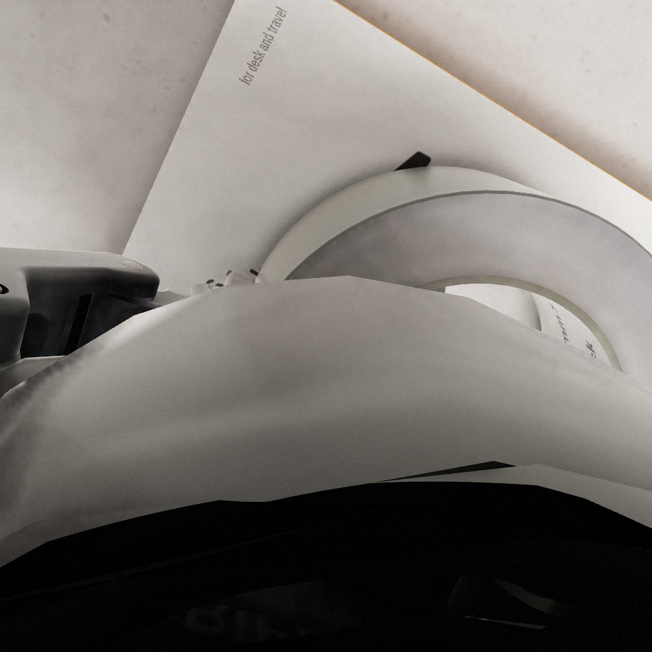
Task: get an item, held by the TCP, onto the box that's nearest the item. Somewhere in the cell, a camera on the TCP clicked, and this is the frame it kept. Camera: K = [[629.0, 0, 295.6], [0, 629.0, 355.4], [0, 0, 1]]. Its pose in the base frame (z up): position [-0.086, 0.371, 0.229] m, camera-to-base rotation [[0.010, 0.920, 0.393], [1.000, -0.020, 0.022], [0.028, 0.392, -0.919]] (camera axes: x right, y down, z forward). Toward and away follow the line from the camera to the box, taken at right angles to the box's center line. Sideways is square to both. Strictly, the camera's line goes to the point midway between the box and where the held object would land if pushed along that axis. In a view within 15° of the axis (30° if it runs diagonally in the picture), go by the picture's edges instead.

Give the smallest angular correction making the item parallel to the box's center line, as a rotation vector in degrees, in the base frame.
[-1, 1, 0]
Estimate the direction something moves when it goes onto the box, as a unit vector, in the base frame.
[0.00, 0.00, -1.00]
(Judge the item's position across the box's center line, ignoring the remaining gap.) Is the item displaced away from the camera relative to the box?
Yes
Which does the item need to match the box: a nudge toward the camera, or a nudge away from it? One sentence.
It needs a nudge toward the camera.
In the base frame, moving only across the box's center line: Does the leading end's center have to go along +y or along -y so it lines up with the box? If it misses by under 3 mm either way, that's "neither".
+y
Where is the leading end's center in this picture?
[421, 356]
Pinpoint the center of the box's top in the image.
[436, 323]
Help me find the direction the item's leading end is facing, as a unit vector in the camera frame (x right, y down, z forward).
[-0.01, -0.38, 0.92]
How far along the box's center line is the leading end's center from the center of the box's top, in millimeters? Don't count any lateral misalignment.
3.1 mm
